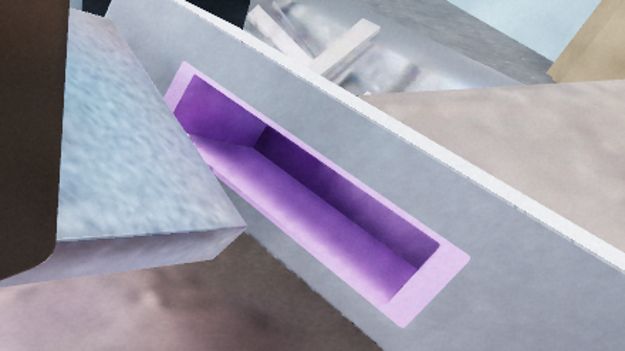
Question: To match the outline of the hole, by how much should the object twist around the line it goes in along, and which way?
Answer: Anticlockwise, 15°.

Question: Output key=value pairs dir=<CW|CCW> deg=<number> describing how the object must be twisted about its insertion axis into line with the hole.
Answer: dir=CCW deg=15

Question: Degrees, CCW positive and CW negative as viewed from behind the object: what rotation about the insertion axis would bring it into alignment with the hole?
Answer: 15°

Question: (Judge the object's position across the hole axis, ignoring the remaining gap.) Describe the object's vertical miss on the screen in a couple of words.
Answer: Too far up

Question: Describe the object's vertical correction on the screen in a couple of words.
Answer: Move it down

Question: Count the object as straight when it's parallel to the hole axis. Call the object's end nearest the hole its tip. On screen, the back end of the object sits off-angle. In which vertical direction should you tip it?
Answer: Up

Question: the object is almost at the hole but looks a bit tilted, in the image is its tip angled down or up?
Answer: its tip is angled up.

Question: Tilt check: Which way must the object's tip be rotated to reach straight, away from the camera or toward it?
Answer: The tip must be rotated 2° away from the camera.

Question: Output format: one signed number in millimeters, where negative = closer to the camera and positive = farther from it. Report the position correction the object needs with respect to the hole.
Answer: -16.9
